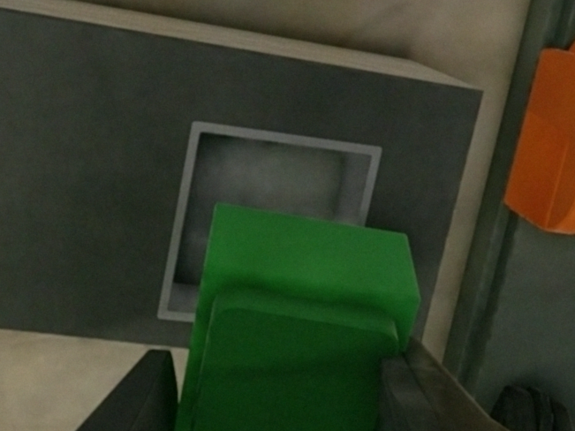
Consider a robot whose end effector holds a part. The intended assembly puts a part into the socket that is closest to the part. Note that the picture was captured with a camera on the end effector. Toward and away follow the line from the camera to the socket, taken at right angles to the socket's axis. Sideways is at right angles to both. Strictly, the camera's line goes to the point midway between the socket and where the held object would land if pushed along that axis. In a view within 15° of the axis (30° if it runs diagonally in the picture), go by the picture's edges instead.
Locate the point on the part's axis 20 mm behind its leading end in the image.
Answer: x=293, y=379
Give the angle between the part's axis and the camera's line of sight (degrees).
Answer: 32°
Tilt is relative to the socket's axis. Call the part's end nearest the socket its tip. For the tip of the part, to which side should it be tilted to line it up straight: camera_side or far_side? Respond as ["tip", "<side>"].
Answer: ["tip", "far_side"]
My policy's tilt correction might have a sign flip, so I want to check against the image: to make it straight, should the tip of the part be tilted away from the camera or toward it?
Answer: The tip should be tilted away from the camera.
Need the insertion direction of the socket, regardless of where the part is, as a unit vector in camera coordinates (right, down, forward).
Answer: [-0.16, -0.25, 0.95]
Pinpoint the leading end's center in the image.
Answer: x=291, y=303
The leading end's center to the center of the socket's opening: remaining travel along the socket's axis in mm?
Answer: 17.1 mm
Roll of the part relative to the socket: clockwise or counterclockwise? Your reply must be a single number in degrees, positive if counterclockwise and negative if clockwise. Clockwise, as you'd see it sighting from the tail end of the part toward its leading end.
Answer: 2
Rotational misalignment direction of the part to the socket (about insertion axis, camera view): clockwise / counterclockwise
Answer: counterclockwise
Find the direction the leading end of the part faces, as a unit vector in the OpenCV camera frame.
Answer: [0.04, -0.42, 0.91]
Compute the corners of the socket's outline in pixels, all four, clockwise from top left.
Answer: x=200, y=128, x=372, y=155, x=333, y=329, x=166, y=310
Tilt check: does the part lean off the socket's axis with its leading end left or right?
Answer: right
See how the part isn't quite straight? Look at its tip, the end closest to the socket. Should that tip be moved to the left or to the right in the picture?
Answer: Left
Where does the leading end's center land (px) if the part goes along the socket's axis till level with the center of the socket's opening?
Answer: x=270, y=266
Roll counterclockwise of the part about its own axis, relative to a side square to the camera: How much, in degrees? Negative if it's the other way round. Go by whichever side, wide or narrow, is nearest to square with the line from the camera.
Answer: -12
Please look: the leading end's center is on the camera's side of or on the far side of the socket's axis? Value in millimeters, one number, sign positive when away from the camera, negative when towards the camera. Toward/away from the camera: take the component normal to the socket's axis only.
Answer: 5.5
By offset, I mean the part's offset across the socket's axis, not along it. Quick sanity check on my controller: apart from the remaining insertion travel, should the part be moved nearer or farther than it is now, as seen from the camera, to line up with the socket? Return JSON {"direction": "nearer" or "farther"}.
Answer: {"direction": "nearer"}
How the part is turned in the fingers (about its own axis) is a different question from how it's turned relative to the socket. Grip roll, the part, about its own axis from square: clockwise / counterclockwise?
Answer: clockwise
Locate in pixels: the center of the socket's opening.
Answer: x=269, y=233
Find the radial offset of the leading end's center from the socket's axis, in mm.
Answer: 6.2 mm
